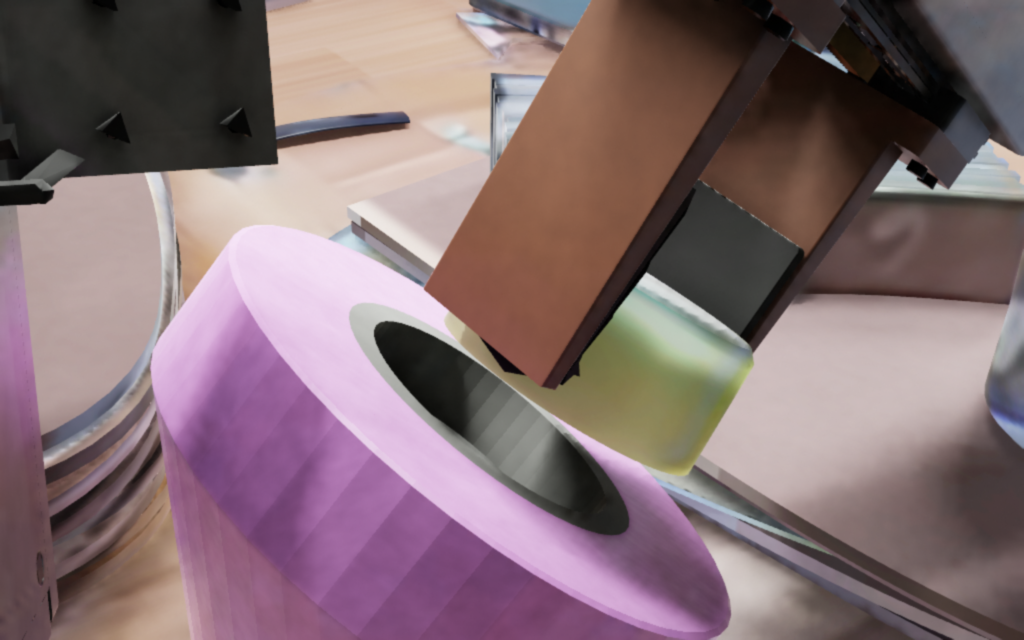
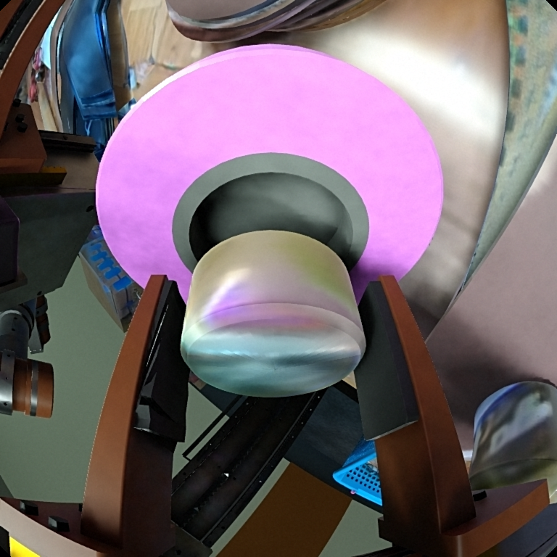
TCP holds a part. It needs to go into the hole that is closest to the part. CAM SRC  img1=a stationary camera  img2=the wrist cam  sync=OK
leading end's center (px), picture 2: (271, 298)
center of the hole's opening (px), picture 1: (491, 414)
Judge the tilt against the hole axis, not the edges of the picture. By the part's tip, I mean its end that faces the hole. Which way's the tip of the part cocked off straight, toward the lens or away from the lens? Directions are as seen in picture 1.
Toward
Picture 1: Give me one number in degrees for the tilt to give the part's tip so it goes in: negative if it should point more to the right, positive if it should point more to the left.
+6°
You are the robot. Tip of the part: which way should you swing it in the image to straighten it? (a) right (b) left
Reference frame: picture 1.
b
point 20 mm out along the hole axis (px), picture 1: (562, 325)
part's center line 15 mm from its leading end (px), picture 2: (272, 342)
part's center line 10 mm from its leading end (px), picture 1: (598, 342)
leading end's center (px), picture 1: (566, 392)
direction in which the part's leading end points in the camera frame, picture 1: [-0.52, 0.84, 0.15]
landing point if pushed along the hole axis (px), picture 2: (270, 265)
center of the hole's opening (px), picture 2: (271, 246)
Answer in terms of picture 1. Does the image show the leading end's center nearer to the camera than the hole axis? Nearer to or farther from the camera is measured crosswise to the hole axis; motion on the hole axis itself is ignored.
yes
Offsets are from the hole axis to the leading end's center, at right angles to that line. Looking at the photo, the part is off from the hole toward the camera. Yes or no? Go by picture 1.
Yes
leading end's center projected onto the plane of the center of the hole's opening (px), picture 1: (522, 447)
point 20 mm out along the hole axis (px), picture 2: (274, 305)
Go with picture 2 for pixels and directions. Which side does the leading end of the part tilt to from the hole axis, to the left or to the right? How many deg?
0°
